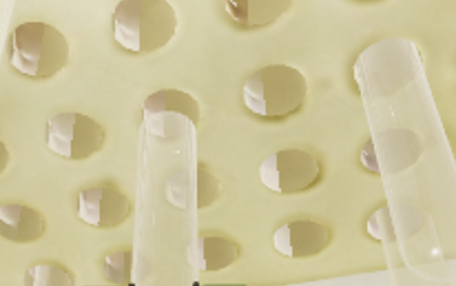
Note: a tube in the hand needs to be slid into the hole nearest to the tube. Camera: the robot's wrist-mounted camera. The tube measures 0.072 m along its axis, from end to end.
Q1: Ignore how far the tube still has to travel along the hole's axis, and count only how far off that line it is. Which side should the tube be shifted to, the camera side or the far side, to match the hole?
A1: The camera side, 1.9 mm.

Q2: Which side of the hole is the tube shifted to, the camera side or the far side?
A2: The far side, 1.9 mm.
